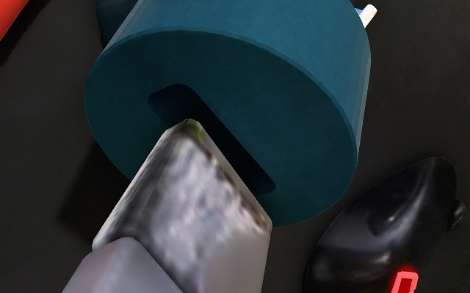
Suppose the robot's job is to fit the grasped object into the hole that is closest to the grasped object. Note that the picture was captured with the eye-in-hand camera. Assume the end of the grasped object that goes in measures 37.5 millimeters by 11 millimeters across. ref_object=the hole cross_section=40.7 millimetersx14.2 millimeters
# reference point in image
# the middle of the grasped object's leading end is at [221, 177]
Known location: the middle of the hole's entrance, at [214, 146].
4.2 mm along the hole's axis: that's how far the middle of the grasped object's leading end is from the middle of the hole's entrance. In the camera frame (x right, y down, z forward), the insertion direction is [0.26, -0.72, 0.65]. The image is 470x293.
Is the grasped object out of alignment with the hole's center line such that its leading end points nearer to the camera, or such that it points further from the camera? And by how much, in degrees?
further, 19°
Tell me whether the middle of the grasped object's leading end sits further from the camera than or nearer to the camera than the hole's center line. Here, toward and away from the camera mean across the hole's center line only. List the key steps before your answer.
Leading end at [221, 177], hole at [214, 146]
Gap along the axis ≈ 4.2 mm
Pushed straight in, it lands at [226, 164]
Its miss has a component of 13.4 px further from the camera
Scale that way ≈ 2.47 px/mm
Offset = 13.4 / 2.47 = 5.4 mm
Final answer: further
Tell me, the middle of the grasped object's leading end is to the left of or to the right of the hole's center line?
right
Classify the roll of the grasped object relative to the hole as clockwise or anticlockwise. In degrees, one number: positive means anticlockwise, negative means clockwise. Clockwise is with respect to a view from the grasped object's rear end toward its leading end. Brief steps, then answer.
Across its leading end, its midline runs from [180, 121] to [259, 228]
Matched to the hole, that would run from [181, 121] to [258, 228]
So it's rolled about 1° anticlockwise
Final answer: +1
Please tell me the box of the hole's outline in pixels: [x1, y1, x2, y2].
[141, 79, 281, 200]
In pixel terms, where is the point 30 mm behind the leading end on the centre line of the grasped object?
[193, 254]
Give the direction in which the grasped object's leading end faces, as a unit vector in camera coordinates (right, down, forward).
[0.17, -0.48, 0.86]
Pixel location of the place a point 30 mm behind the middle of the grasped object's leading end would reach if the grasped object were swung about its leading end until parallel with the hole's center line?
[183, 281]
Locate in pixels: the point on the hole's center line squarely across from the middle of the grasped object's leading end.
[209, 158]
